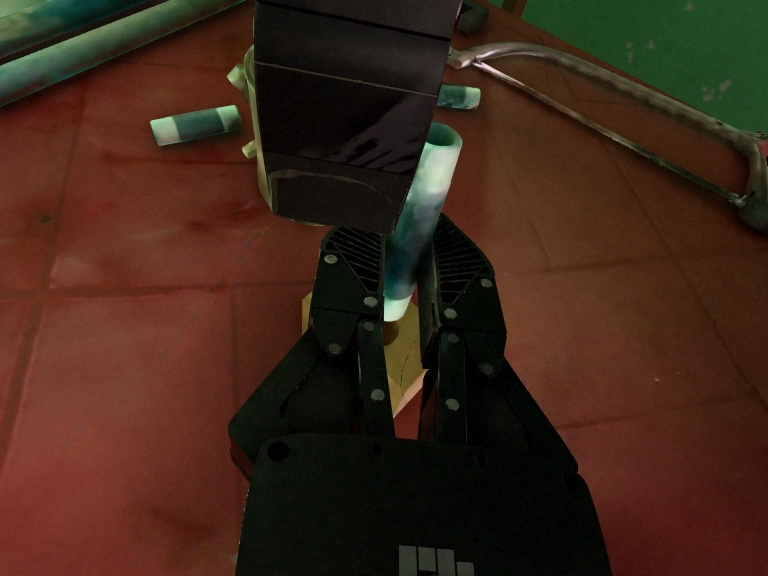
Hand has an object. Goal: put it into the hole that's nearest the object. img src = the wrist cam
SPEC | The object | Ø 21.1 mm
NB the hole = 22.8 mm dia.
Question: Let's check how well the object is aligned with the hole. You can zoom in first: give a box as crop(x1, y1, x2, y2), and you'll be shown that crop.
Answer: crop(230, 190, 500, 460)
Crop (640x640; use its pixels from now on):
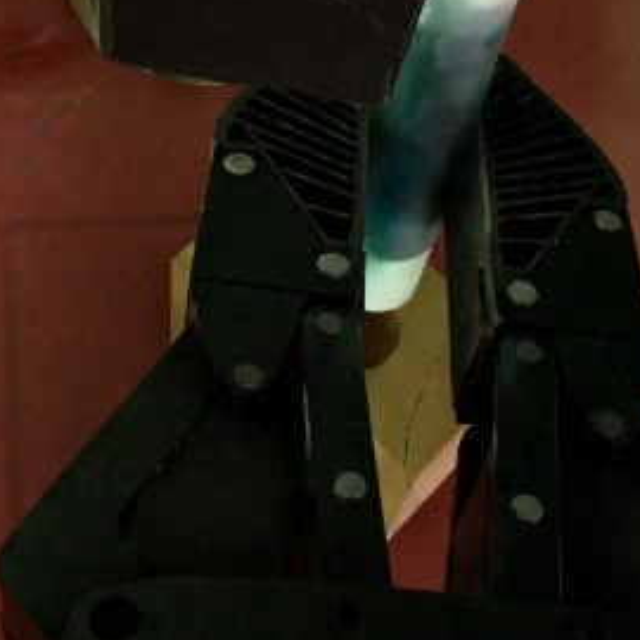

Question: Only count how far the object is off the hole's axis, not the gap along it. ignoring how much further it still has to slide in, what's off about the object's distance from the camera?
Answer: it's too close

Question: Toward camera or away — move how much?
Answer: 6.4 mm away from the camera.

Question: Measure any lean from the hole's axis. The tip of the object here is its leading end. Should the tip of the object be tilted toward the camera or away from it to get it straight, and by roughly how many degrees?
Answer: Away from the camera, 10°

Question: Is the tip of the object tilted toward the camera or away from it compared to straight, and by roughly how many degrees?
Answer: Toward the camera, 10°

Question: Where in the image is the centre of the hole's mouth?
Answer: (352, 327)

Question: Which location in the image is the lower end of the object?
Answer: (369, 276)

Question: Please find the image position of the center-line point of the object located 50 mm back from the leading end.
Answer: (422, 90)

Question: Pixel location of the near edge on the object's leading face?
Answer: (358, 310)

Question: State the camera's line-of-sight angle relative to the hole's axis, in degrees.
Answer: 30 deg

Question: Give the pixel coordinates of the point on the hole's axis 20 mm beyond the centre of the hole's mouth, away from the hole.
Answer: (366, 284)

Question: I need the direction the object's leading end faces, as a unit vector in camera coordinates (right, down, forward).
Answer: [-0.18, 0.68, 0.71]

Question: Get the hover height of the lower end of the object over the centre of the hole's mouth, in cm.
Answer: 3.37 cm

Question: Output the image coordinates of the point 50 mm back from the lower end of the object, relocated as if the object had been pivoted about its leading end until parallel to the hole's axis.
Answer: (416, 124)

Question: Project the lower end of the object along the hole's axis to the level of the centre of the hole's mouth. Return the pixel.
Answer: (346, 350)
